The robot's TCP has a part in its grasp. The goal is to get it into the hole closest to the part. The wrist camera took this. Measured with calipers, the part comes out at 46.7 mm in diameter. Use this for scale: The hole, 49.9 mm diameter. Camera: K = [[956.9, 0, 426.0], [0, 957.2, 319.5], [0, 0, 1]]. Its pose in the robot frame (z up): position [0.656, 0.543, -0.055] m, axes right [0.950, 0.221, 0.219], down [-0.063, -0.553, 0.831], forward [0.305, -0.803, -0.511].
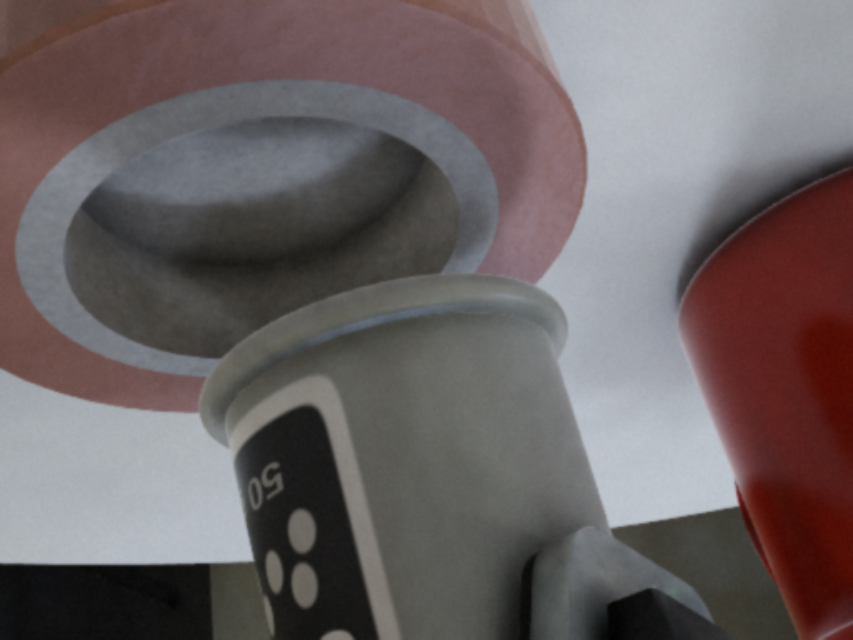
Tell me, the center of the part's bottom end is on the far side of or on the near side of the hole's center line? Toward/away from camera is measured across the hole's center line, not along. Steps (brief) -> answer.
Leading end at (383, 361), hole at (271, 256)
Gap along the axis ≈ 15.2 mm
Pushed straight in, it lands at (361, 264)
Its miss has a component of 24.9 px to the far side
Scale that way ≈ 4.45 px/mm
Offset = 24.9 / 4.45 = 5.6 mm
=> Far side
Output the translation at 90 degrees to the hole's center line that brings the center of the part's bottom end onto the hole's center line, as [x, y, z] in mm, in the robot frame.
[-12.4, 2.6, 0.0]
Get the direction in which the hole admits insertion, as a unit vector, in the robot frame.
[0.00, 0.00, -1.00]
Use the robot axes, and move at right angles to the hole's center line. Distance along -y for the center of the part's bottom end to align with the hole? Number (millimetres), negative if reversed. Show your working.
Move right ≈ -11.4 mm, along [0.97, 0.25, 0.00]
Move to the far side ≈ -5.6 mm, along [0.25, -0.97, 0.00]
y: -11.4 × 0.25 + -5.6 × -0.97 = 2.6 mm
=> -2.6
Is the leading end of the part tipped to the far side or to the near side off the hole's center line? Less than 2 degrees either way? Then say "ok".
Near side
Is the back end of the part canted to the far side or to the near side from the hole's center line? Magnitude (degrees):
6 degrees to the far side
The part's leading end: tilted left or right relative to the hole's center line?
Left
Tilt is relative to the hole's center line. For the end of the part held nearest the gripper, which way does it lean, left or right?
right
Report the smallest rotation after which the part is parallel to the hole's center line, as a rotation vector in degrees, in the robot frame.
[-5, -4, 0]
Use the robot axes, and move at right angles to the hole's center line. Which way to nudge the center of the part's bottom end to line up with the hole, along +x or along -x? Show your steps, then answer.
Move right ≈ -11.4 mm, along [0.97, 0.25, 0.00]
Move to the far side ≈ -5.6 mm, along [0.25, -0.97, 0.00]
x: -11.4 × 0.97 + -5.6 × 0.25 = -12.5 mm
=> -x
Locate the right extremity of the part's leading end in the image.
(557, 319)
